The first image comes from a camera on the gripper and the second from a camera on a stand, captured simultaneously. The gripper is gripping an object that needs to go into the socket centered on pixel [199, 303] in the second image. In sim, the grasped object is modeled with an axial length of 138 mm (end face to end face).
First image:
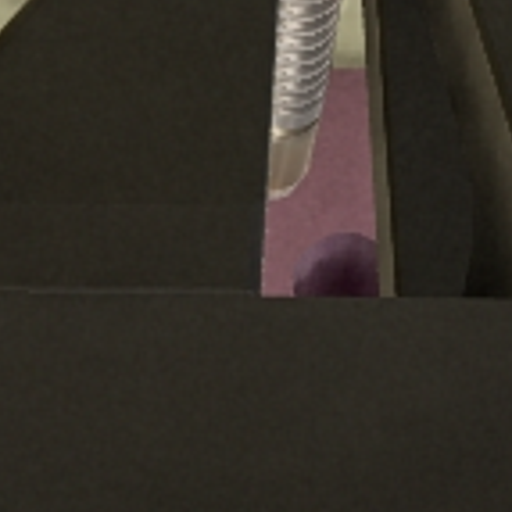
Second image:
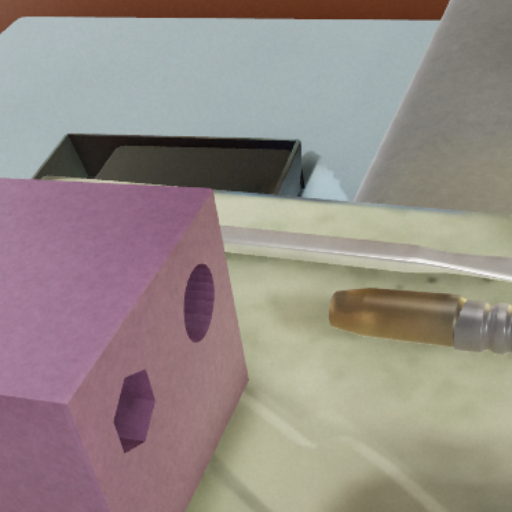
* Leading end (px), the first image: [272, 175]
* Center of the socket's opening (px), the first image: [344, 280]
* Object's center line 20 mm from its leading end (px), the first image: [283, 100]
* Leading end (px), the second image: [332, 308]
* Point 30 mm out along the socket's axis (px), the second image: [392, 321]
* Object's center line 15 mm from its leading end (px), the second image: [427, 317]
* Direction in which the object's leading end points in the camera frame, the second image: [-0.94, -0.12, 0.31]
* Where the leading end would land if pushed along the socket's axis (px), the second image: [225, 299]
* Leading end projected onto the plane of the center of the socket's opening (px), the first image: [265, 236]
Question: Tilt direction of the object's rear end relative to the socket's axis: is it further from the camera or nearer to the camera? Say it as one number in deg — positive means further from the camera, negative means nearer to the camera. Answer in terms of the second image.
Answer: -1
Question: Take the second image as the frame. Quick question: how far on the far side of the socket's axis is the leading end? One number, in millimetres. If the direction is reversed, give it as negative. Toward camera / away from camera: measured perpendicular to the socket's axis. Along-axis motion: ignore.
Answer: 10.5
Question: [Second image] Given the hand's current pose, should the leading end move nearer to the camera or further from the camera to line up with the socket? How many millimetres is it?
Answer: 10.5 mm nearer
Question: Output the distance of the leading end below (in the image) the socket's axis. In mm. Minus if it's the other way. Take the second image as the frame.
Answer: -1.1
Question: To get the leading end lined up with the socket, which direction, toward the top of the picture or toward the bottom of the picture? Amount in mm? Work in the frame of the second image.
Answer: 1.1 mm down
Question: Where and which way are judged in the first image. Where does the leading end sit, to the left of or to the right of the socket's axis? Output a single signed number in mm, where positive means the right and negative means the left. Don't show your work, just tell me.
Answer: -9.8
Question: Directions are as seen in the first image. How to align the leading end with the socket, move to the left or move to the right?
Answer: Right
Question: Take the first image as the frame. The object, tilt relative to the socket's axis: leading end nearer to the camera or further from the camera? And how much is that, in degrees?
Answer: 0 degrees
